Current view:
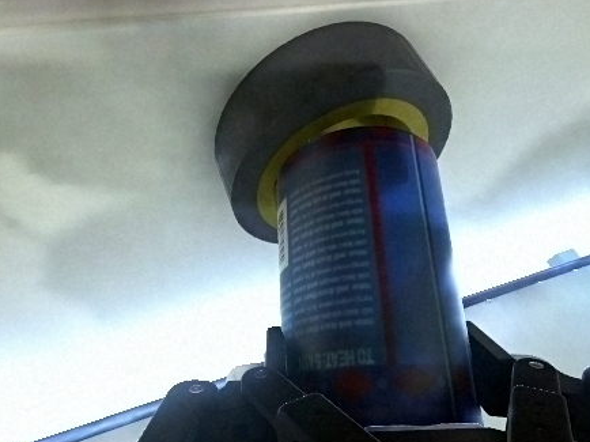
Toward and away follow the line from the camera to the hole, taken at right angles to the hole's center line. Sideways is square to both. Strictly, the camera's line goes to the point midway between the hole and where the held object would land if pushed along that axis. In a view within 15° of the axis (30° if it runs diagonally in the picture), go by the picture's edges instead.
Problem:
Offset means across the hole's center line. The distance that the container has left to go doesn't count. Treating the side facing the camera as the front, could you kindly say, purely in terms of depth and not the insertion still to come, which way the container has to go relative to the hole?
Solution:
Toward the back
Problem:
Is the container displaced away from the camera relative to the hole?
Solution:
No
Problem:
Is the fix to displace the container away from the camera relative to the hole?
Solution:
Yes
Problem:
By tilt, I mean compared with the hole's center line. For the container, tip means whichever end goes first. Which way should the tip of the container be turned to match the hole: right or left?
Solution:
Left
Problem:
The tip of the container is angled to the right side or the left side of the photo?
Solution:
It is angled to the right side.
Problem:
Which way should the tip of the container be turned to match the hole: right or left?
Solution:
Left
